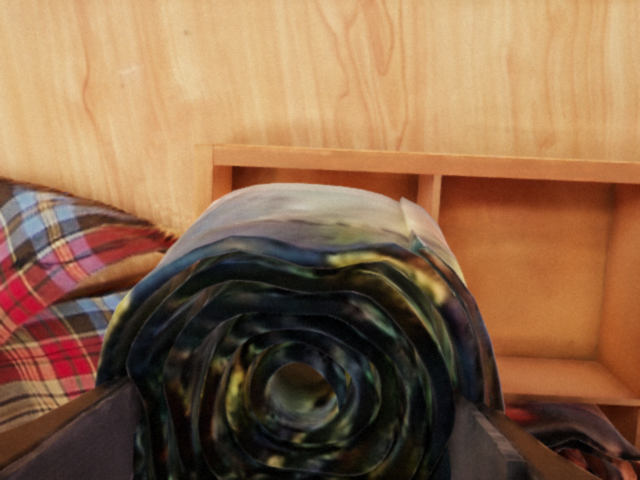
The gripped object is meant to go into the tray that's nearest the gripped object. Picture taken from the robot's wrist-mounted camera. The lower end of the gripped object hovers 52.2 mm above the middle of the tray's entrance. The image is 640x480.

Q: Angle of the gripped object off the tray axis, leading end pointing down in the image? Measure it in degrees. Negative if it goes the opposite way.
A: -7.5

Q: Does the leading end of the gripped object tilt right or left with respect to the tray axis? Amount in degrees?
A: Right, 1.5 degrees

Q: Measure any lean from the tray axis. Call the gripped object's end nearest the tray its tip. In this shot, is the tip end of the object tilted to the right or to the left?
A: It's tilted to the right.

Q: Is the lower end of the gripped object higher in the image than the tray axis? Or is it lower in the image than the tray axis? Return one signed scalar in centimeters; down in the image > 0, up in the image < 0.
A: -0.02

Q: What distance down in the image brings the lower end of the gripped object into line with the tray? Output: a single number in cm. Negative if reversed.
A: 0.02

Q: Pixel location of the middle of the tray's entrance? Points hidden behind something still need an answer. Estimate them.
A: [318, 279]

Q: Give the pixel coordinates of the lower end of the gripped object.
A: [315, 315]

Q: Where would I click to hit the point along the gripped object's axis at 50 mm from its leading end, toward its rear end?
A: [302, 402]

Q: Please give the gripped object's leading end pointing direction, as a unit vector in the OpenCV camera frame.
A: [0.05, -0.28, 0.96]

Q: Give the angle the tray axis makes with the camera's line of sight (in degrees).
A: 12.1 degrees

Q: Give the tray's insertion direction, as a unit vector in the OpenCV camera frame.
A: [0.02, -0.15, 0.99]

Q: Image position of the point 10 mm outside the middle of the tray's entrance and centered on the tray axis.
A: [317, 284]

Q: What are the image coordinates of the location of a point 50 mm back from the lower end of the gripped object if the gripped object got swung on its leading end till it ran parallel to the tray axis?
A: [308, 375]
